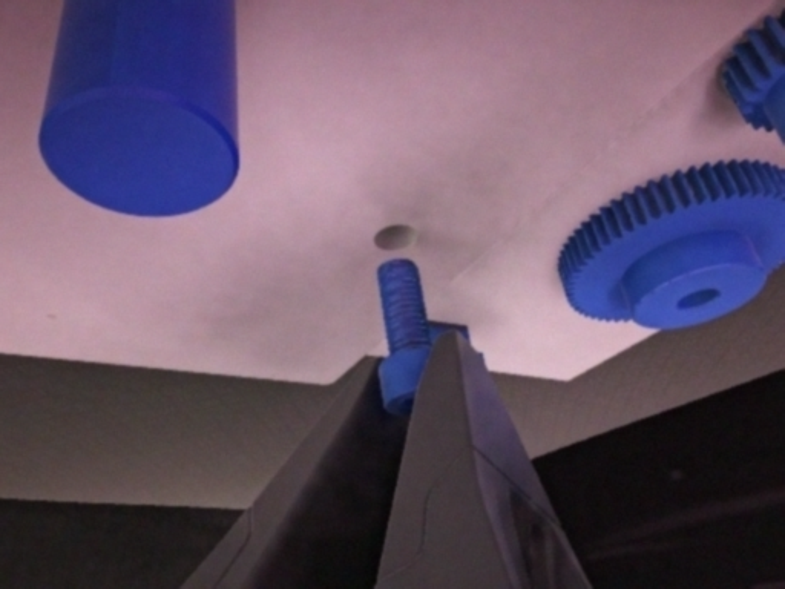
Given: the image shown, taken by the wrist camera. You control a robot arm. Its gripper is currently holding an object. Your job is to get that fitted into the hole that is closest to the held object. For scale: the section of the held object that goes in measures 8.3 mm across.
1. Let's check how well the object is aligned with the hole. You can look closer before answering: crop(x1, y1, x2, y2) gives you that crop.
crop(220, 170, 510, 460)
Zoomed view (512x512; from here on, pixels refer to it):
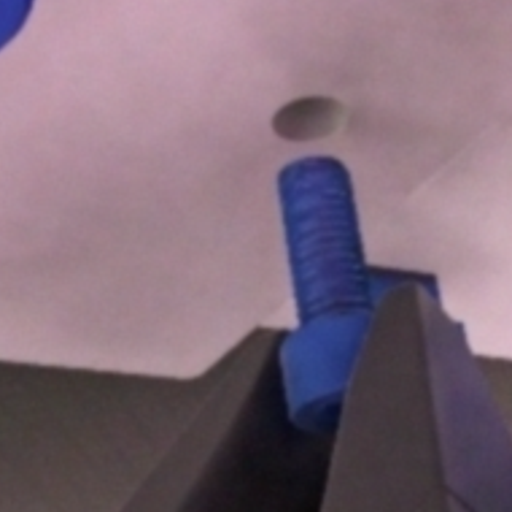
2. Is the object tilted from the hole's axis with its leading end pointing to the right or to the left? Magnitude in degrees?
Left, 1°
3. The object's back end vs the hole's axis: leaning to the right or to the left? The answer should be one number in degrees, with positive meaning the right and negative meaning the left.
1
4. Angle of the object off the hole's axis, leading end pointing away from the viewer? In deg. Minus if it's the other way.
0
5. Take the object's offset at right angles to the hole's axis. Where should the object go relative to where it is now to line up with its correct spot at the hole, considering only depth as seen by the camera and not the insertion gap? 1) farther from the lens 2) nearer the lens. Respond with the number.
1
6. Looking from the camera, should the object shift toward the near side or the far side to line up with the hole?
Far side
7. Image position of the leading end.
(313, 175)
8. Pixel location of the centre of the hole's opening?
(310, 120)
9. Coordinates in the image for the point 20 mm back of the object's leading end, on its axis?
(341, 336)
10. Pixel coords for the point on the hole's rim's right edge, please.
(348, 114)
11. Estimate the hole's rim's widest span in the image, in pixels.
75 px
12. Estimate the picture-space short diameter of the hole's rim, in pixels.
43 px
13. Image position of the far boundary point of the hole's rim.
(313, 141)
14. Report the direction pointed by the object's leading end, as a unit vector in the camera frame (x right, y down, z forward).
[-0.15, -0.85, 0.50]
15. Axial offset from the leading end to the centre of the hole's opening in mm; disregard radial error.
9.1 mm
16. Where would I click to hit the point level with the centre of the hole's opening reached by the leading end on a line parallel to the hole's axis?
(302, 110)
